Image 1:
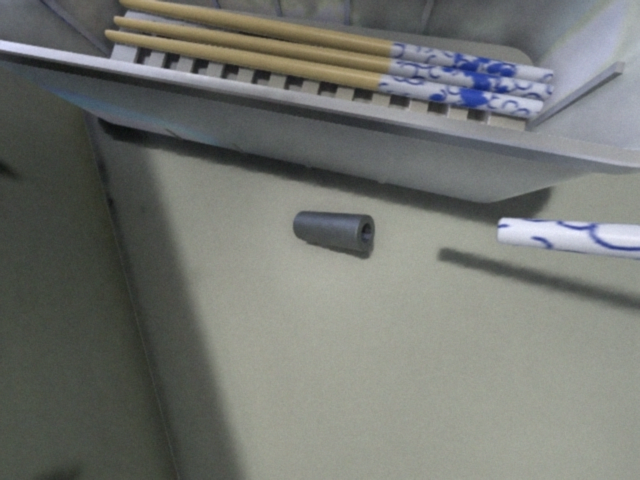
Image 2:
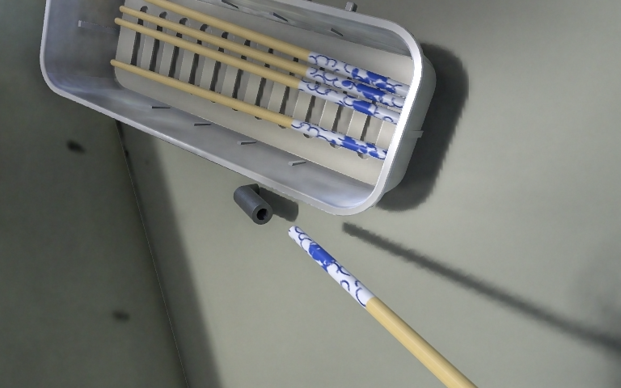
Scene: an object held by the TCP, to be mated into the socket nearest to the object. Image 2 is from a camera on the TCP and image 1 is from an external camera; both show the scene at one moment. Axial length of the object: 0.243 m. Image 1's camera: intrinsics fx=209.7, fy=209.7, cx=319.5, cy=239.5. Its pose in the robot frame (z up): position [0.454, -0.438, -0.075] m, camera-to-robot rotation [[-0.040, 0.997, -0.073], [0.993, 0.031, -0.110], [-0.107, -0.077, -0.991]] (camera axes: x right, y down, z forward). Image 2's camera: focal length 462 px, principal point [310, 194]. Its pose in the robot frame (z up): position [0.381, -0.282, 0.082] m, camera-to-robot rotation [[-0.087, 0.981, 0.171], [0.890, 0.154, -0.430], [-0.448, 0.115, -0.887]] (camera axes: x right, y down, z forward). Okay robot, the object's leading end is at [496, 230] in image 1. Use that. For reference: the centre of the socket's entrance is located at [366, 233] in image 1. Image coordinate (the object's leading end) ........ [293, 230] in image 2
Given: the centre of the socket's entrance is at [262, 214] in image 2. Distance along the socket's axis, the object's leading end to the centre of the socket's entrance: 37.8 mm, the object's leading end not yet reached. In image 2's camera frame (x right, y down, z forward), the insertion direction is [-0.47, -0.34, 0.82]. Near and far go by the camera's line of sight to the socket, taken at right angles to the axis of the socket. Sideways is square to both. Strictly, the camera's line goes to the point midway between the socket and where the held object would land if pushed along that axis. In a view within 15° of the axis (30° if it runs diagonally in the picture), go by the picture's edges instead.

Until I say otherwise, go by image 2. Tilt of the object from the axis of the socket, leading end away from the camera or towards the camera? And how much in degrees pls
0°
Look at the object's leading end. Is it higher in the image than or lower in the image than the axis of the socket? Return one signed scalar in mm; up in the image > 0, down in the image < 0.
5.4
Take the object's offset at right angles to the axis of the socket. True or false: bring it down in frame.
True
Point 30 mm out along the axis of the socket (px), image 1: [458, 244]
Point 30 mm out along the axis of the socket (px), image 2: [282, 234]
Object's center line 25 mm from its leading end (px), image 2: [315, 251]
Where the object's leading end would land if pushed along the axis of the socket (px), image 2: [266, 206]
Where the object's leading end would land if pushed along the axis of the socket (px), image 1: [371, 220]
